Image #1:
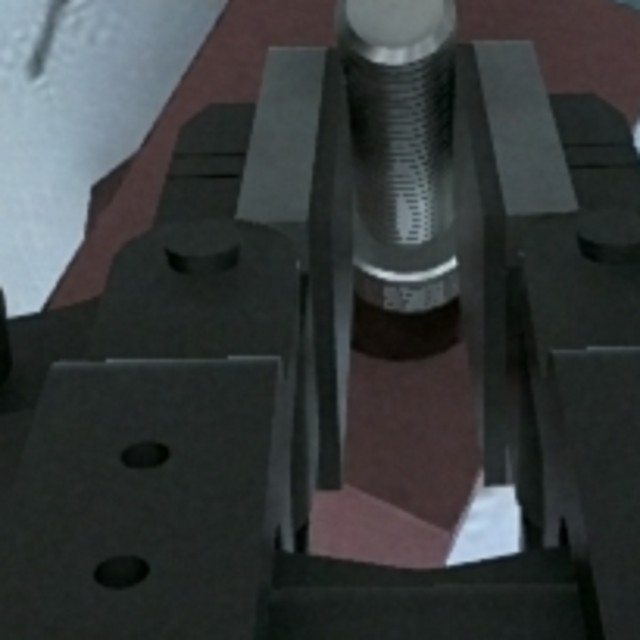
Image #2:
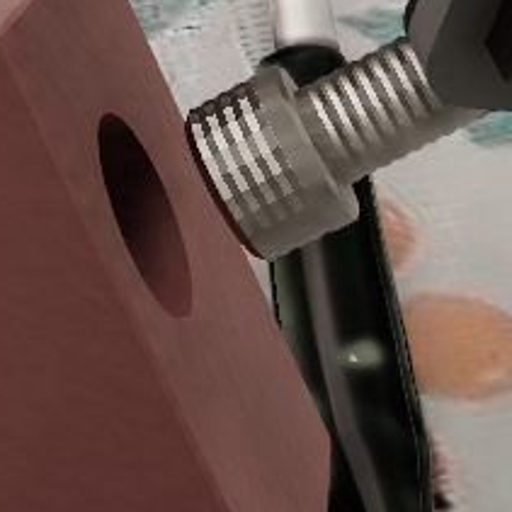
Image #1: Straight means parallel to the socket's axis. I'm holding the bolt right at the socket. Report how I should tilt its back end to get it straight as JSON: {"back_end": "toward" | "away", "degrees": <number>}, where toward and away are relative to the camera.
{"back_end": "away", "degrees": 5}
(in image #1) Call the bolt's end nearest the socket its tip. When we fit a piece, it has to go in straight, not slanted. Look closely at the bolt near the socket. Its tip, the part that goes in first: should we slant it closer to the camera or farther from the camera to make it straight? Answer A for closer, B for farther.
A
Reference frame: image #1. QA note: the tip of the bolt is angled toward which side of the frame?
Right
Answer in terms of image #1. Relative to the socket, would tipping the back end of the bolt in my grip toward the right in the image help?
Yes
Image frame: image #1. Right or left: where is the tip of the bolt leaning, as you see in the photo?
right
